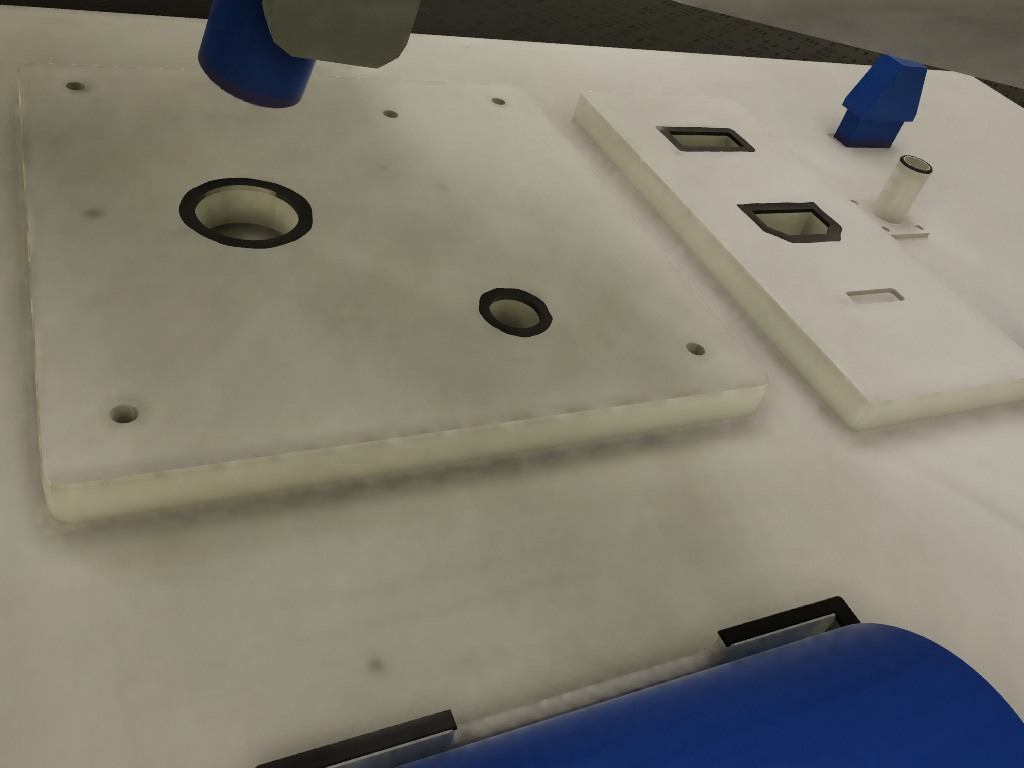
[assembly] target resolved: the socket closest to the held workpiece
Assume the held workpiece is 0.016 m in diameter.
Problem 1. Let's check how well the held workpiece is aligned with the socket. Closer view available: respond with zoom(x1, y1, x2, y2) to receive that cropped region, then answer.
zoom(100, 0, 440, 340)
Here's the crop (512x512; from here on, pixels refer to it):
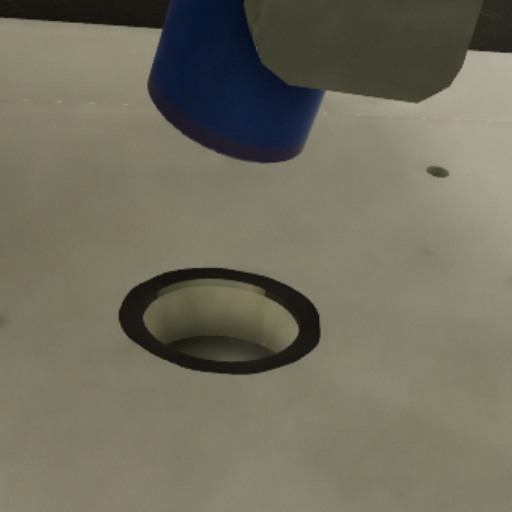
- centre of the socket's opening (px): [222, 318]
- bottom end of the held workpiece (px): [227, 115]
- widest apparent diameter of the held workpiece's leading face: 170 px
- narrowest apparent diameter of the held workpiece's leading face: 78 px
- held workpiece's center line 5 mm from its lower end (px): [241, 73]
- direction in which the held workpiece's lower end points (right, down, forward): [-0.47, 0.63, 0.62]
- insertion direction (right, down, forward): [-0.22, 0.73, 0.65]
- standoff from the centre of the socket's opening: 24.1 mm
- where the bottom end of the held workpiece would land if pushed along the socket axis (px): [221, 318]
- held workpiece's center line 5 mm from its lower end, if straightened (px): [228, 67]
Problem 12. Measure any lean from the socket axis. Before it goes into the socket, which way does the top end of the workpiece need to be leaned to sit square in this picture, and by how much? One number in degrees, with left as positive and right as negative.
14°
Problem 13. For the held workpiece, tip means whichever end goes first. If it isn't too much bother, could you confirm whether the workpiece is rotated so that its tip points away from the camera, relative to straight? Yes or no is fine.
Yes
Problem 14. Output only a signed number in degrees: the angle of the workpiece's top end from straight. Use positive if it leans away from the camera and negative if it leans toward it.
-6
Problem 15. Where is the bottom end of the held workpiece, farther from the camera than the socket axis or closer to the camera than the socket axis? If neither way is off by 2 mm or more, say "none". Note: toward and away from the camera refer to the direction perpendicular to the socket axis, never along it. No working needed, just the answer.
none
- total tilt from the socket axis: 15°
